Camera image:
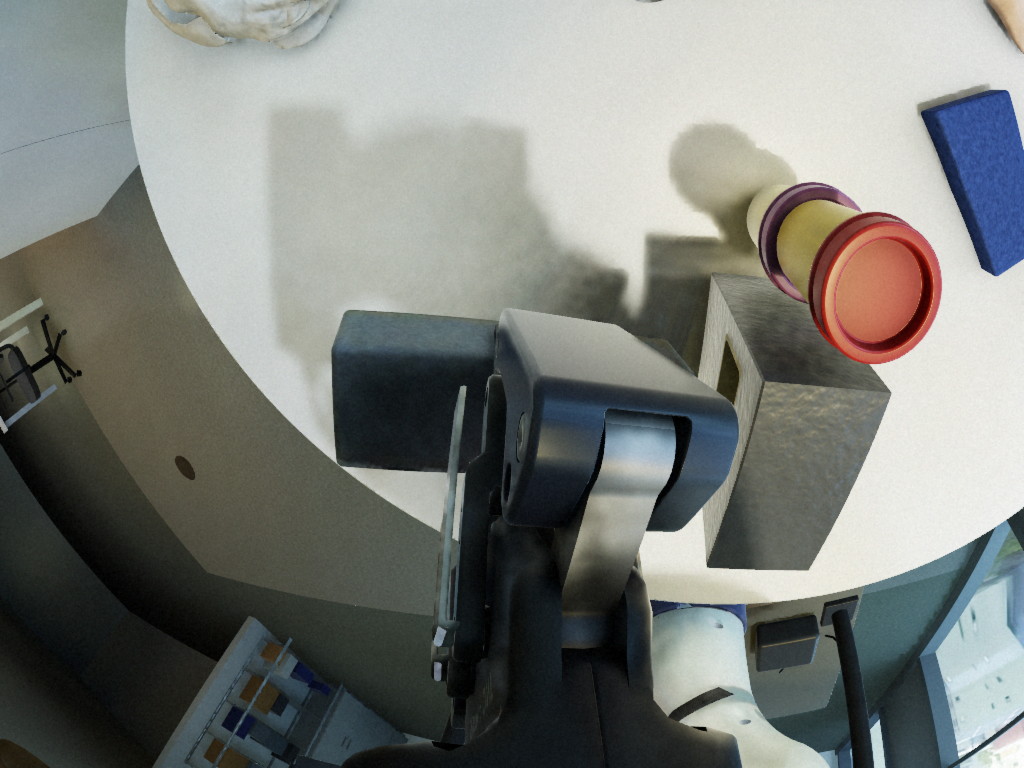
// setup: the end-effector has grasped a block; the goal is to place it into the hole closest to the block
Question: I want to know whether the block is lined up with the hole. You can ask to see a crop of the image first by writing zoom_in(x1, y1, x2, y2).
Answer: zoom_in(250, 170, 840, 760)
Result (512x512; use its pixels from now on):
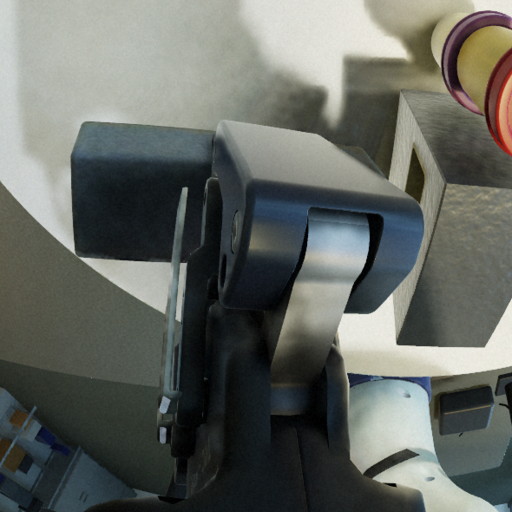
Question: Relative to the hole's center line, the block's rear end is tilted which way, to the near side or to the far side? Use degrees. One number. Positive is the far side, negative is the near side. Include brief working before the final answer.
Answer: If it were straight, the block would be seen about 85° from end-on
It's seen about 58° from end-on
Its rear end leans 85 - 58 = 27° to the near side, so its leading end points to the far side
Answer: -27
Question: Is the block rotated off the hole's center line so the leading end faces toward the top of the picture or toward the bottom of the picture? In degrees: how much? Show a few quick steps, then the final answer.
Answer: Leading end at (357, 206)
50 mm back along its center line: (256, 201)
If it were straight, that would be at (253, 197)
The difference has a component of 2.8 px toward the bottom of the picture
At about 2.2 px/mm, that's 2.8 / 2.2 = 1.3 mm
Its rear end leans asin(1.3 / 50) = 1° that way, so its leading end points toward the top of the picture
Answer: 1 degree up
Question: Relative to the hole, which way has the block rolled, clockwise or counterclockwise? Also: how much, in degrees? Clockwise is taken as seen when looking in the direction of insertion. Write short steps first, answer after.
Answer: Across its leading end, its midline runs from (339, 245) to (376, 161)
Matched to the hole, that would run from (340, 246) to (374, 160)
So it's rolled about 3° clockwise
Answer: 3 degrees clockwise
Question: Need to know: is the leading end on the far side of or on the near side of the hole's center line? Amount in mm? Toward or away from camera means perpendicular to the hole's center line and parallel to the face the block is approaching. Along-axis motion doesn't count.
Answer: Unclear from this view: probably between 5.0 mm to the near side and 5.0 mm to the far side. I'd look again from closer, or from another side.
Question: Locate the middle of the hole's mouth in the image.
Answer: (408, 211)
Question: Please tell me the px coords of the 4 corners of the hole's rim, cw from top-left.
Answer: (413, 145), (425, 177), (401, 276), (395, 237)
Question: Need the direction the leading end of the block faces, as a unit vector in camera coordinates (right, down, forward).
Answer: [0.97, 0.06, 0.23]
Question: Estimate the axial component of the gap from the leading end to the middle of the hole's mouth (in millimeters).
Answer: 25.4
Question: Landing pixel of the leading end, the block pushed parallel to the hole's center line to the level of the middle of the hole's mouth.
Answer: (409, 210)
